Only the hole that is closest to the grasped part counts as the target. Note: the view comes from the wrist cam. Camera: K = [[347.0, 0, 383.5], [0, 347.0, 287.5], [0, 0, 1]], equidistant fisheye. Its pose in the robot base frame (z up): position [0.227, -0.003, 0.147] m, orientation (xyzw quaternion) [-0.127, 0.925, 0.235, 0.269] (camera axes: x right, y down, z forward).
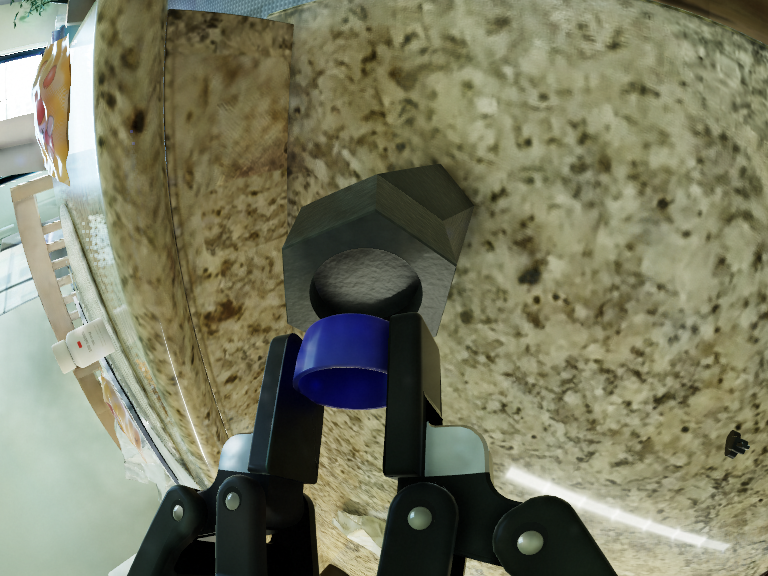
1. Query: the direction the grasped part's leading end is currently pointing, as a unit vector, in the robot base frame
[0.54, -0.36, -0.76]

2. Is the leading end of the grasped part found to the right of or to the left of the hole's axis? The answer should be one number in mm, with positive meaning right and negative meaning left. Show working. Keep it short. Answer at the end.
Leading end at (355, 339), hole at (365, 297)
Gap along the axis ≈ 17.9 mm
Pushed straight in, it lands at (359, 298)
Its miss has a component of 6.3 px left
Scale that way ≈ 3.23 px/mm
Offset = 6.3 / 3.23 = 2.0 mm
So: -2.0

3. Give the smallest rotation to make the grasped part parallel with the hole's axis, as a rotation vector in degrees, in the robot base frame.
[12, 0, 8]

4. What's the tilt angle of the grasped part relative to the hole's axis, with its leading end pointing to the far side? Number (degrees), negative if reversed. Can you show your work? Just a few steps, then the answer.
If it were straight, the grasped part would be seen about 46° from end-on
It's seen about 61° from end-on
Its tail end leans 61 - 46 = 15° to the far side, so its leading end points to the near side
So: -15

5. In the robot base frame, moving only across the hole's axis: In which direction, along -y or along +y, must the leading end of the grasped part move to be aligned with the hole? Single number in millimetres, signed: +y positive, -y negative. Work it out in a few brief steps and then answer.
Move right ≈ 2.0 mm, along [-0.82, -0.01, -0.57]
Move to the far side ≈ -0.3 mm, along [0.06, 0.99, -0.11]
y: 2.0 × -0.01 + -0.3 × 0.99 = -0.3 mm
So: -0.3

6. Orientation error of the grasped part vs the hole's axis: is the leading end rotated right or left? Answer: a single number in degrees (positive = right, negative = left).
0

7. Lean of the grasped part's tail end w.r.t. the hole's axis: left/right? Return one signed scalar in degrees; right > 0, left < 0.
0
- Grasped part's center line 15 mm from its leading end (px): (352, 391)
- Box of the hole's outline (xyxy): [309, 248, 422, 338]
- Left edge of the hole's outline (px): (308, 293)
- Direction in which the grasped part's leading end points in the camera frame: [0.02, -0.79, 0.62]
